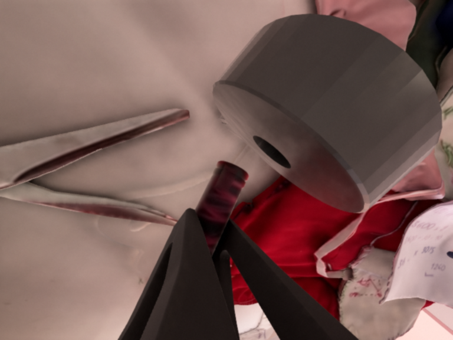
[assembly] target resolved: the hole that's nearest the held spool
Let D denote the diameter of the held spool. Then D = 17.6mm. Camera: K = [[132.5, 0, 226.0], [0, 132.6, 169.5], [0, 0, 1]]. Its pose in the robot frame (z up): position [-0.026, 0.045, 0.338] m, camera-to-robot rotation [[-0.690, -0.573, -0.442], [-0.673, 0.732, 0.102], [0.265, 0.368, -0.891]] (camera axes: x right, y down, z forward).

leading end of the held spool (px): [233, 167]
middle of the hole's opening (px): [270, 152]
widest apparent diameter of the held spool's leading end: 34 px
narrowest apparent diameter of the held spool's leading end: 7 px
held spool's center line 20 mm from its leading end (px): [216, 203]
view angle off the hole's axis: 78.0 degrees
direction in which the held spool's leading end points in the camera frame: [0.43, -0.89, 0.15]
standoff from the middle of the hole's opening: 16.3 mm
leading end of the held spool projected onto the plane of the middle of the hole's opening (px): [255, 144]
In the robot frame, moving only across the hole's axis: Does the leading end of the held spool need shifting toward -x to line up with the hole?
yes
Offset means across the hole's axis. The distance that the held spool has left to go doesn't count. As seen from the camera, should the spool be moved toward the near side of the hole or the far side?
near
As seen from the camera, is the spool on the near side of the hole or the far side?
far
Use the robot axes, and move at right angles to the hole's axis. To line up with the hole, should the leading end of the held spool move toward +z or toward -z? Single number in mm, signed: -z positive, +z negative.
-11.2
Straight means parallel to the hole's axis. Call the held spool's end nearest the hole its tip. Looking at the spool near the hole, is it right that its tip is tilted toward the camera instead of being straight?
No
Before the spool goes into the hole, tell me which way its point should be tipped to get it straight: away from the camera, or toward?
Toward
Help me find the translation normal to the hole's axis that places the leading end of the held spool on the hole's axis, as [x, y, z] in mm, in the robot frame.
[-2.2, 0.0, 11.2]
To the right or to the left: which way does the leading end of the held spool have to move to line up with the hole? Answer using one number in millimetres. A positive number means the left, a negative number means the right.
-7.7
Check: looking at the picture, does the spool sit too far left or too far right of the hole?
Too far left
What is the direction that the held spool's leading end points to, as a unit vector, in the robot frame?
[0.15, -0.93, -0.35]
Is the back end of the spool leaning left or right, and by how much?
Right, 17.9°
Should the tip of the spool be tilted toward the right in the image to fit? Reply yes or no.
yes
